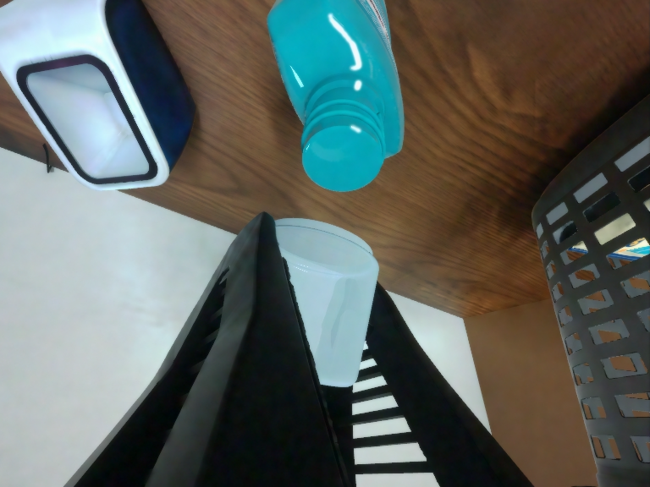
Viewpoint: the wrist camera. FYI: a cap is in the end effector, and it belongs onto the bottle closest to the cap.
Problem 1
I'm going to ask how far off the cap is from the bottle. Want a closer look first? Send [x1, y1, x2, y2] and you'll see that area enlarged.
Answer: [160, 100, 460, 400]
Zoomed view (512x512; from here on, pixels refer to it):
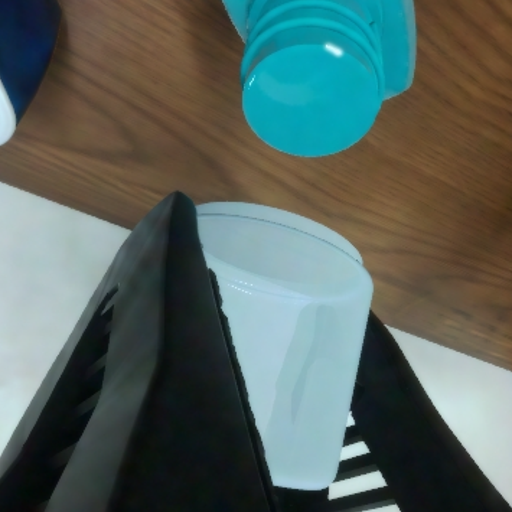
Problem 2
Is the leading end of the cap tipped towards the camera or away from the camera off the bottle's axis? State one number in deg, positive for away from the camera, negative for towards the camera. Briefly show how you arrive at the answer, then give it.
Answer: Leading end at (270, 249)
10 mm back along its center line: (255, 307)
If it were straight, that would be at (265, 303)
The difference has a component of 6.0 px away from the camera
At about 2.96 px/mm, that's 6.0 / 2.96 = 2.0 mm
Its rear end leans asin(2.0 / 10) = 12° that way, so its leading end points towards the camera
Answer: -12
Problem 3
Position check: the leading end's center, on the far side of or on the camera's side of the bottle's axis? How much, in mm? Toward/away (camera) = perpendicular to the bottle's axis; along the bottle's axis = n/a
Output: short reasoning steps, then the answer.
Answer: Leading end at (270, 249), bottle at (309, 110)
Gap along the axis ≈ 29.7 mm
Pushed straight on, it lands at (283, 126)
Its miss has a component of 18.1 px away from the camera
Scale that way ≈ 4.04 px/mm
Offset = 18.1 / 4.04 = 4.5 mm
Answer: far side, 4.5 mm
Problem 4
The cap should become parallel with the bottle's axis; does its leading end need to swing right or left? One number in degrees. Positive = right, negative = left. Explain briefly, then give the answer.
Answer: Leading end at (270, 249)
10 mm back along its center line: (255, 307)
If it were straight, that would be at (265, 303)
The difference has a component of 10.1 px left
At about 6.51 px/mm, that's 10.1 / 6.51 = 1.6 mm
Its rear end leans asin(1.6 / 10) = 9° that way, so its leading end points right
Answer: -9
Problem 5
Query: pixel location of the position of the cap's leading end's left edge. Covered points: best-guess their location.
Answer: (183, 228)
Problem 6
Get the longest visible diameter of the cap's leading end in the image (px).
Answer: 186 px
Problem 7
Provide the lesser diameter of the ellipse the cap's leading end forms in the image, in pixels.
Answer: 69 px
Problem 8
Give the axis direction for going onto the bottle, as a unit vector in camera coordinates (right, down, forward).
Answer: [0.07, -0.82, 0.56]
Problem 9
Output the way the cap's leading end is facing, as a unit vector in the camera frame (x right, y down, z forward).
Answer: [0.23, -0.90, 0.38]
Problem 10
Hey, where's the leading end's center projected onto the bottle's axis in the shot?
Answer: (301, 235)
